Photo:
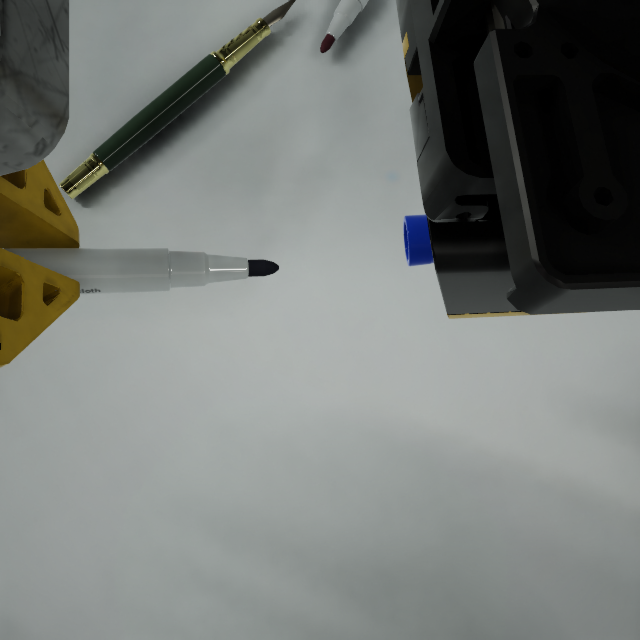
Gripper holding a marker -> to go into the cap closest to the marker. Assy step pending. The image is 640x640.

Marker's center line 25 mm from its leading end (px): [184, 269]
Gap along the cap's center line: 35.1 mm
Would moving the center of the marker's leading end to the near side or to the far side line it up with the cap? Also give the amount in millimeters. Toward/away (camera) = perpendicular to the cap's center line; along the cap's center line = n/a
Hard to tell from this view: somewhere between 2.0 mm to the near side and 11.0 mm to the far side. A closer look or another angle would help.
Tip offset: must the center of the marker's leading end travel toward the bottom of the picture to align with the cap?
No
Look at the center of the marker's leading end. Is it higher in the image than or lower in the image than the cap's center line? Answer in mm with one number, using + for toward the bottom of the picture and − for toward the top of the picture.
3.8
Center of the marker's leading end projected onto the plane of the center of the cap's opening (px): [408, 255]
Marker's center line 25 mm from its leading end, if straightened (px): [187, 276]
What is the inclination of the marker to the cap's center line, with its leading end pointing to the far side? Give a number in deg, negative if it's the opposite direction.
15
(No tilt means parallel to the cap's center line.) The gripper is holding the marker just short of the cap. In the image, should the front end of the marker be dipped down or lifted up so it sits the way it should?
up
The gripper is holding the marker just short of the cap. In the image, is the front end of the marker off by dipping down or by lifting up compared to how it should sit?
down
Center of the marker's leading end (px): [278, 267]
